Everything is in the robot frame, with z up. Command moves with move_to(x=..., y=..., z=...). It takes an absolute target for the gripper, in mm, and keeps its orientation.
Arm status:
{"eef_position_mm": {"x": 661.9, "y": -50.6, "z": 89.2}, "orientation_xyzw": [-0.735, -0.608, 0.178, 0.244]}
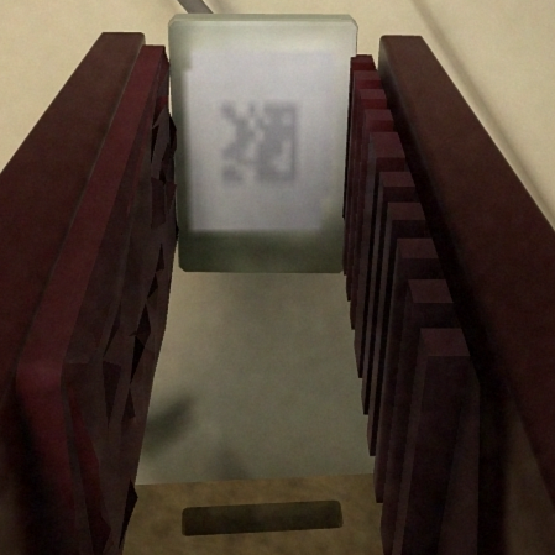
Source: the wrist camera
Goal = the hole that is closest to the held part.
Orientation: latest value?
[-0.735, -0.608, 0.178, 0.244]
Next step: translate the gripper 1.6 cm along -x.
move_to(x=645.9, y=-50.6, z=89.2)
